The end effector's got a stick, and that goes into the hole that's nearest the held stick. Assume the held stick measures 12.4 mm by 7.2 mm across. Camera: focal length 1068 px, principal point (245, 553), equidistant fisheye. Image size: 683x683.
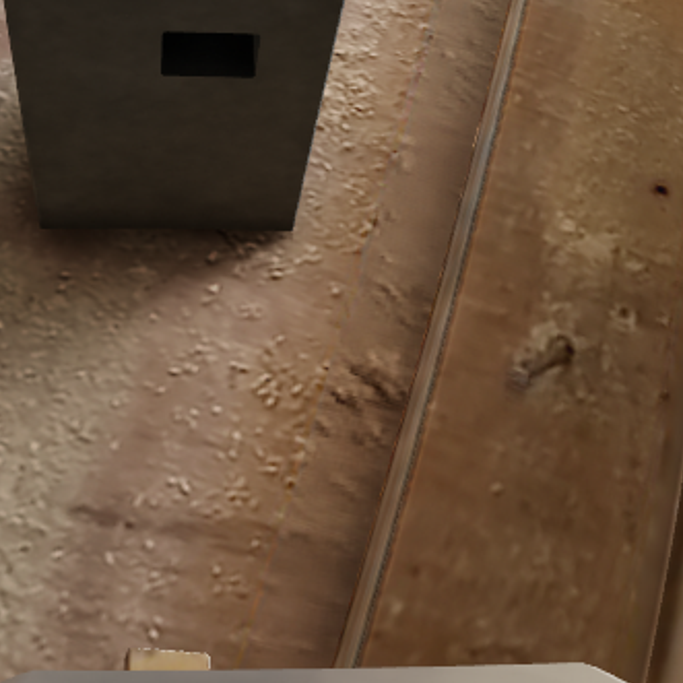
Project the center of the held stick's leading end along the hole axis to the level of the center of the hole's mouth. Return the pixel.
(170, 92)
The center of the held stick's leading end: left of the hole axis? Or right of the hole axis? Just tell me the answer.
left
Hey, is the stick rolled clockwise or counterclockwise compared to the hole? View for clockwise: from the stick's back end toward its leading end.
clockwise
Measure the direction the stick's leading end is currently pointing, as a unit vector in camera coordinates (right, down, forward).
[-0.02, -0.96, 0.28]
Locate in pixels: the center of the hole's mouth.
(209, 55)
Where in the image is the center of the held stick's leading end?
(166, 652)
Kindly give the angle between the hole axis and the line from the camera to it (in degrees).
48°
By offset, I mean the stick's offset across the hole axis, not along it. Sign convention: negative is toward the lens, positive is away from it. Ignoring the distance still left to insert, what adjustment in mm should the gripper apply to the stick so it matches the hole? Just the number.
-11.0
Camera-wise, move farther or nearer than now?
Nearer
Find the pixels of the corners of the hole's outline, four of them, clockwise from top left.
(161, 31), (260, 34), (254, 78), (160, 75)
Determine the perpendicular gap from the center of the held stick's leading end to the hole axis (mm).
13.2 mm
